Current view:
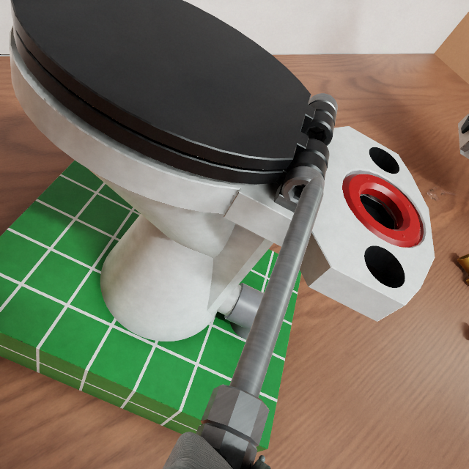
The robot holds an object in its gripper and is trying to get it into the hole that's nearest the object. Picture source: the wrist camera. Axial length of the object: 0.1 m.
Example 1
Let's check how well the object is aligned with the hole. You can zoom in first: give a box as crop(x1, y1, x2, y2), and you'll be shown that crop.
crop(239, 30, 469, 260)
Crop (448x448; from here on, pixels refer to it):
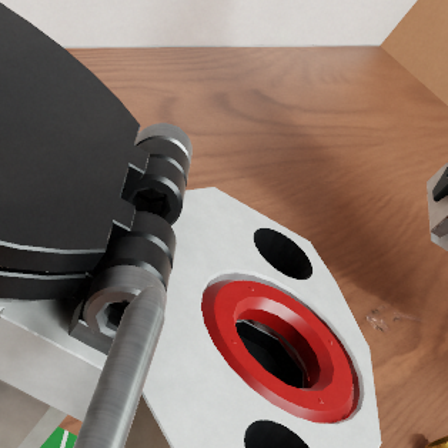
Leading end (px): [153, 290]
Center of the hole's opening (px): [148, 206]
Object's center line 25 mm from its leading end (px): [110, 413]
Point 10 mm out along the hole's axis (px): [141, 234]
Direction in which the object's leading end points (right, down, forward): [0.35, -0.73, 0.58]
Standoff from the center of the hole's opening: 38.3 mm
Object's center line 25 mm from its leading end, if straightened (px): [129, 408]
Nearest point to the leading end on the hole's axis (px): [118, 331]
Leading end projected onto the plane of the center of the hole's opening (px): [178, 166]
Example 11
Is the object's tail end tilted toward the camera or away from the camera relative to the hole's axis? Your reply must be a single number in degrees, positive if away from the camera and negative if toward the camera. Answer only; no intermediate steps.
4.5
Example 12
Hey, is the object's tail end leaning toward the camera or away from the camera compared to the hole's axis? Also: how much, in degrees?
Away, 4.5°
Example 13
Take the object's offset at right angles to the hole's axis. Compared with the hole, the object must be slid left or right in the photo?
Left
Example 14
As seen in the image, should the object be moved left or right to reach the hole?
Left
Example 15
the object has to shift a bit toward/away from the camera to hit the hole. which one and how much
away, 9.3 mm
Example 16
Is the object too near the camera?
Yes
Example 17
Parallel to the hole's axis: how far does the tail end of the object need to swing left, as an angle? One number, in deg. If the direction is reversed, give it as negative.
-5.2
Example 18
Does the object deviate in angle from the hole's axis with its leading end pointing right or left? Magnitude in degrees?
Right, 5.2°
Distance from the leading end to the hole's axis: 10.1 mm
